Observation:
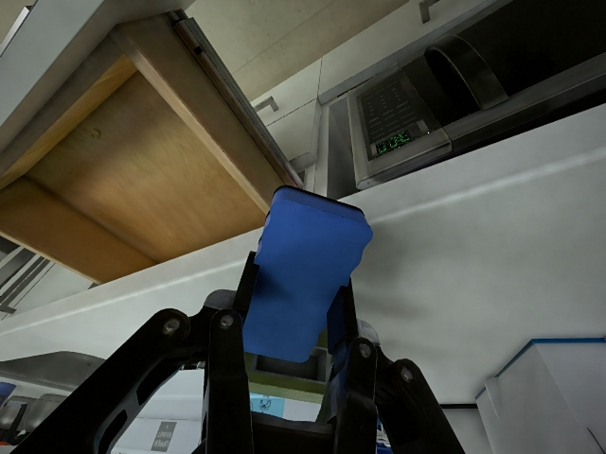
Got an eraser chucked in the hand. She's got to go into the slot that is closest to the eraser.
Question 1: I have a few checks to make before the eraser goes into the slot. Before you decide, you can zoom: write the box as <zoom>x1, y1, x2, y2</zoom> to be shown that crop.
<zoom>80, 144, 390, 454</zoom>
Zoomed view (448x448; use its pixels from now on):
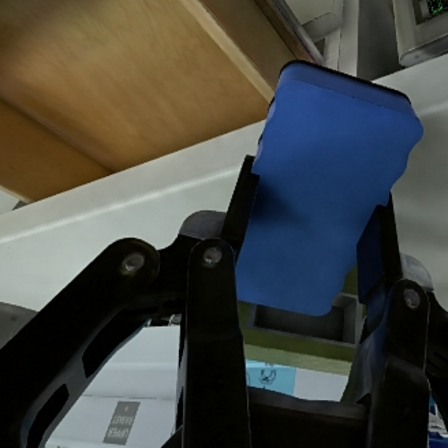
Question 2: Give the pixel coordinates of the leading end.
(274, 287)
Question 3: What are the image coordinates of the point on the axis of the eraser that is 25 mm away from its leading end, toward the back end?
(289, 250)
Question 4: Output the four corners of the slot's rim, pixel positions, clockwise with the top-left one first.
(261, 279), (356, 298), (355, 344), (251, 326)
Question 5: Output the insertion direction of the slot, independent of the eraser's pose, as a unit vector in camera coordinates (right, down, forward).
[-0.29, 0.65, 0.71]
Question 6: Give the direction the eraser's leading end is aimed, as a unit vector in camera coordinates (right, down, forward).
[-0.32, 0.85, 0.42]
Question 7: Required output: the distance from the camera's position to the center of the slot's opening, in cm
20.7 cm
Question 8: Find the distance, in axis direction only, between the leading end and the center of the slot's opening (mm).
19
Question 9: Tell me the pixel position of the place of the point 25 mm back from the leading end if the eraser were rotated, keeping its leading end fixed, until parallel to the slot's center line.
(285, 268)
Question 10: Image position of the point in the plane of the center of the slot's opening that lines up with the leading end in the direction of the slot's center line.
(266, 298)
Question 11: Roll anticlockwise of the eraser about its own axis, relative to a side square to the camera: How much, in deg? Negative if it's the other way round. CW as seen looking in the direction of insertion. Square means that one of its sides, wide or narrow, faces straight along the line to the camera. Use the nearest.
13
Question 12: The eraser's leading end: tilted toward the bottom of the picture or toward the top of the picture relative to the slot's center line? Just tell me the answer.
down
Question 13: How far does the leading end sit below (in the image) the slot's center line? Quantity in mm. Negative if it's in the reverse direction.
-4
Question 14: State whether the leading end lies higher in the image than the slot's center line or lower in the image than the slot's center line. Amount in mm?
4 mm higher
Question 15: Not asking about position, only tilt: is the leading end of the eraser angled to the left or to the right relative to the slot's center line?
left
